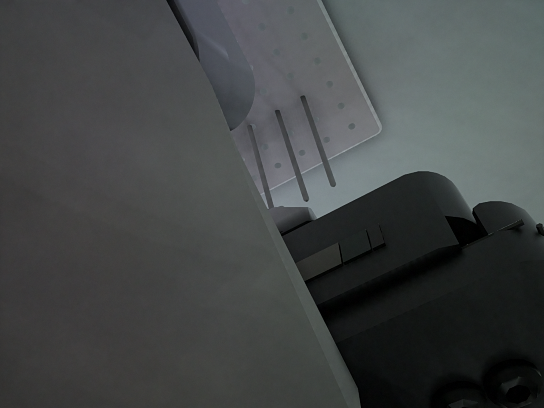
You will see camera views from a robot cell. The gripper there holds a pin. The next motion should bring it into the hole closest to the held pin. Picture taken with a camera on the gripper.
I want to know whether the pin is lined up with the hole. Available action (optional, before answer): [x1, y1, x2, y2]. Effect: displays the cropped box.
[210, 100, 310, 200]
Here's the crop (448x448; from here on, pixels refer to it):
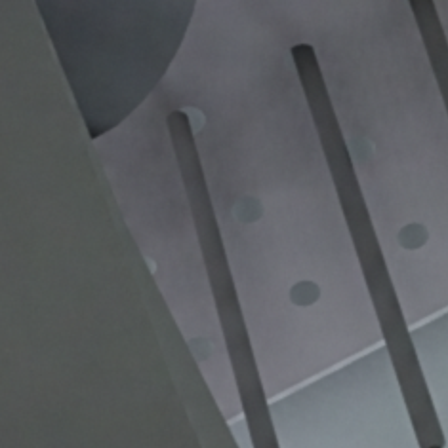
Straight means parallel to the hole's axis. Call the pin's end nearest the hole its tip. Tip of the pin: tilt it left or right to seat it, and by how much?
Right by 2°
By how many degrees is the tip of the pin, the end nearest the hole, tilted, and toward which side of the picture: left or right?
2° to the left
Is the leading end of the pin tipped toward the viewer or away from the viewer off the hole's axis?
Toward
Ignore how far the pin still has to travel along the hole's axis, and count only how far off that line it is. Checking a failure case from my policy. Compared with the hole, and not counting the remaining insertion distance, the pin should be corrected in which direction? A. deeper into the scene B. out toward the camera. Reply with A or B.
A
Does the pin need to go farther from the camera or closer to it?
Farther from the camera, by 1.2 mm.
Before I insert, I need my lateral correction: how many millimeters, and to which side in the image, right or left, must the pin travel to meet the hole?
0.8 mm, right
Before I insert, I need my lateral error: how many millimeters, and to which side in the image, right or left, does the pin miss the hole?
0.8 mm, left
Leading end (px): (175, 114)
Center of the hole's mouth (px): (187, 121)
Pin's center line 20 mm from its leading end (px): (224, 293)
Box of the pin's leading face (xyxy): [164, 106, 186, 123]
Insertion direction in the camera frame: [-0.14, -0.64, 0.75]
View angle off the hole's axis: 34°
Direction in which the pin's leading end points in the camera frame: [-0.20, -0.72, 0.67]
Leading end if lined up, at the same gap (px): (188, 125)
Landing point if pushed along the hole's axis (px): (174, 110)
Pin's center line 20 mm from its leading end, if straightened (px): (208, 270)
